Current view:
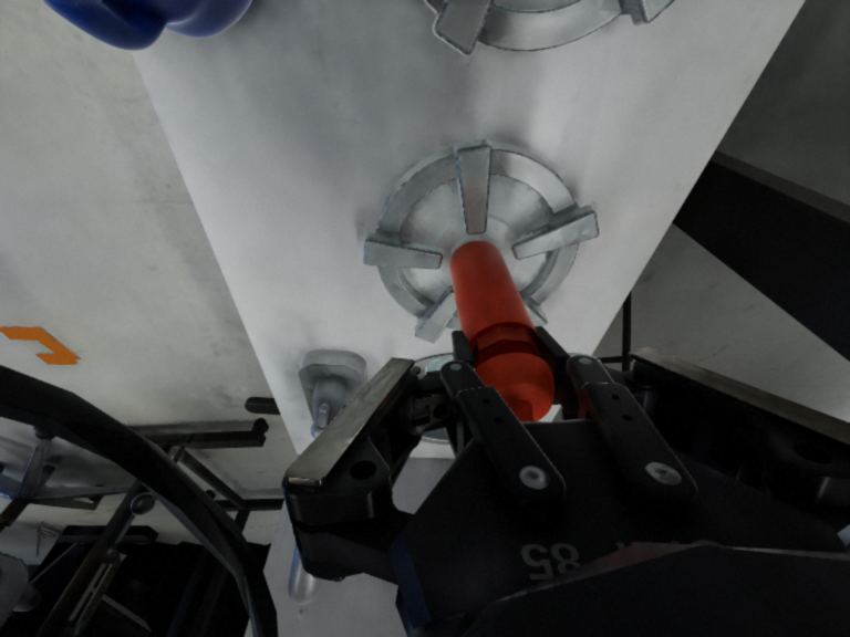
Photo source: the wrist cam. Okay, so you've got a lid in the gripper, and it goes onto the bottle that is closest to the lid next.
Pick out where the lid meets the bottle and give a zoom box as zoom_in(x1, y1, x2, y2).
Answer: zoom_in(450, 300, 580, 430)
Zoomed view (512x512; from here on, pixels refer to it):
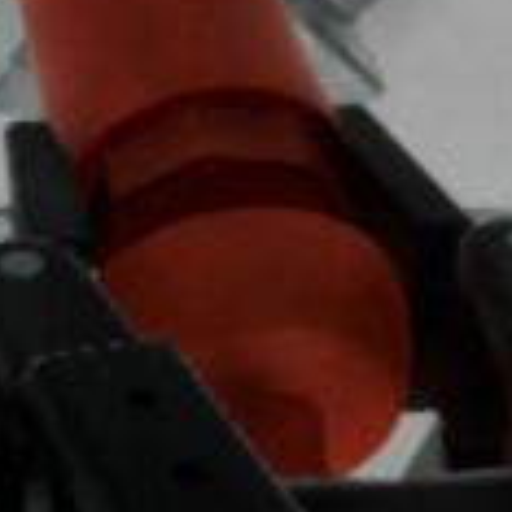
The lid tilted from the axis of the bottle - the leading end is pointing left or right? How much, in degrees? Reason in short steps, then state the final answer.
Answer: Leading end at (233, 325)
10 mm back along its center line: (253, 400)
If it were straight, that would be at (252, 405)
The difference has a component of 2.1 px right
At about 10.13 px/mm, that's 2.1 / 10.13 = 0.2 mm
Its back end leans asin(0.2 / 10) = 1° that way, so its leading end points left
So: Left, 1°
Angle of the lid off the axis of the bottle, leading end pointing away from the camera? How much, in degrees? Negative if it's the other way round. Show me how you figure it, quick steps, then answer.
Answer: Leading end at (233, 325)
10 mm back along its center line: (253, 400)
If it were straight, that would be at (252, 405)
The difference has a component of 4.5 px towards the camera
At about 5.51 px/mm, that's 4.5 / 5.51 = 0.8 mm
Its back end leans asin(0.8 / 10) = 5° that way, so its leading end points away from the camera
So: +5
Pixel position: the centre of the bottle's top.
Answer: (218, 242)
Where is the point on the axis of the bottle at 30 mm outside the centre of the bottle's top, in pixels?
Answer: (276, 479)
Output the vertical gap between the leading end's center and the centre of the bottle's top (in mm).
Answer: 11.6 mm
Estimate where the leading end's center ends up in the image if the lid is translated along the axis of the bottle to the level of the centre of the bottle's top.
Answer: (213, 243)
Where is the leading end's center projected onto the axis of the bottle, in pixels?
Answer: (238, 325)
